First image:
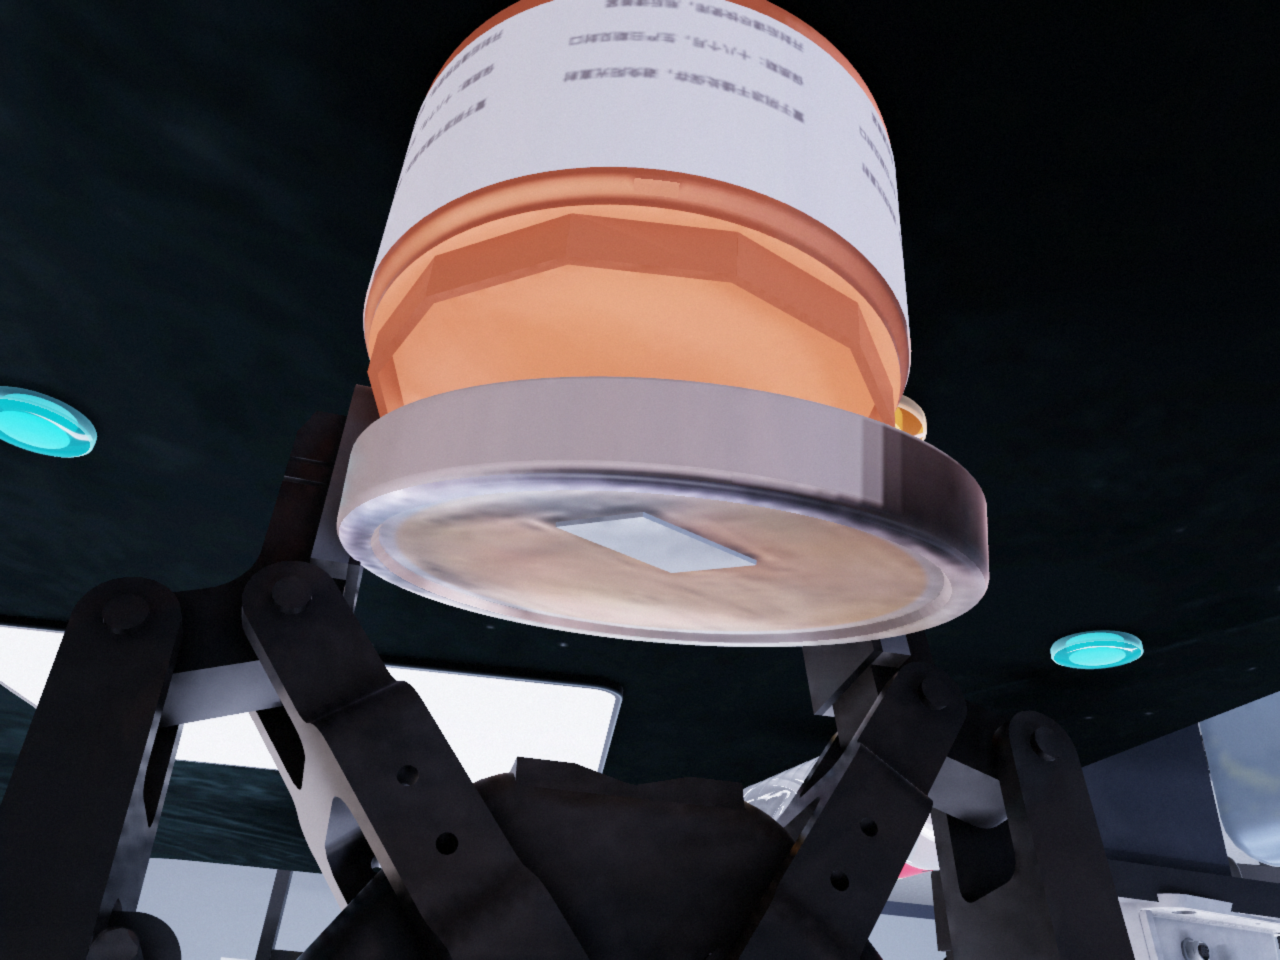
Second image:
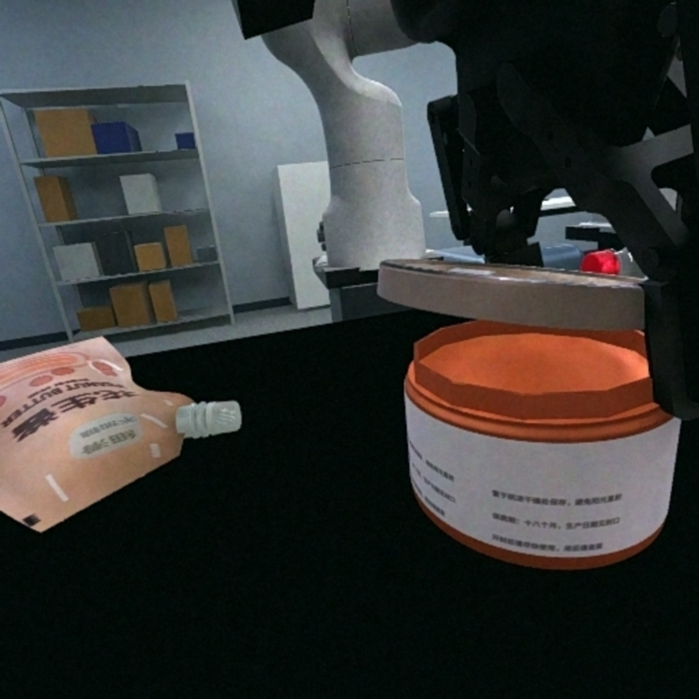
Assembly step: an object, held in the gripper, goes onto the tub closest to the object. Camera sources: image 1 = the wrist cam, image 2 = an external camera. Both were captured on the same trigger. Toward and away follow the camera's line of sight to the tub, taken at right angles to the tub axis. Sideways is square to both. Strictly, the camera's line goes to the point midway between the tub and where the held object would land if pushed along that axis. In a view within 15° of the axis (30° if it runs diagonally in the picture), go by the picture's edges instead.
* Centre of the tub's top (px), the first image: [629, 438]
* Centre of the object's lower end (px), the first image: [663, 512]
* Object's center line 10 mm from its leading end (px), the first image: [657, 581]
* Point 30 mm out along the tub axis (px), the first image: [611, 622]
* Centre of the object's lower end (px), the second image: [506, 302]
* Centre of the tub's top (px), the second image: [529, 346]
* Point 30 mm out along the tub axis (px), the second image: [531, 255]
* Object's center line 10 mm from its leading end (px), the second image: [511, 272]
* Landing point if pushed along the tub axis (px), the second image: [506, 345]
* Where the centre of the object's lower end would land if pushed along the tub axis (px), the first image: [669, 425]

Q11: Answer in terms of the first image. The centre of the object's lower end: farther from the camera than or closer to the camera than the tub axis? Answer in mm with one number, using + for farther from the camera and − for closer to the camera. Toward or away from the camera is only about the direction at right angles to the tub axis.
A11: -4

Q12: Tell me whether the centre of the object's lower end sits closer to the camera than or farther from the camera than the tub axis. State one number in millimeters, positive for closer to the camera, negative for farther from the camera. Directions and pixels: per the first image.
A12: 4

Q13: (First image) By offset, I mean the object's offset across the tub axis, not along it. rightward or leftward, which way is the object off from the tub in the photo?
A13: rightward

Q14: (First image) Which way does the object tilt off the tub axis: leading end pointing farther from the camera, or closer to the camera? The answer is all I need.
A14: Closer

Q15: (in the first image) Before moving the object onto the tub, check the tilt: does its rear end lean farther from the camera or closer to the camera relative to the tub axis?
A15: Farther

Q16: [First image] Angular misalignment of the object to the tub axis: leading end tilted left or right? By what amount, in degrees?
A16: Right, 0.6°

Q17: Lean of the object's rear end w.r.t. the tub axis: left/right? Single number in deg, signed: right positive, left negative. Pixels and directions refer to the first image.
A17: -0.6

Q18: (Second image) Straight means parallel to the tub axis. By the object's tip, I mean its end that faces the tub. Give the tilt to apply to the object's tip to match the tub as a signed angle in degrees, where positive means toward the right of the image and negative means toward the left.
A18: +7.8°

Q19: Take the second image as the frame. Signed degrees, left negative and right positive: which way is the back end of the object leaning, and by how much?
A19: +7.8°
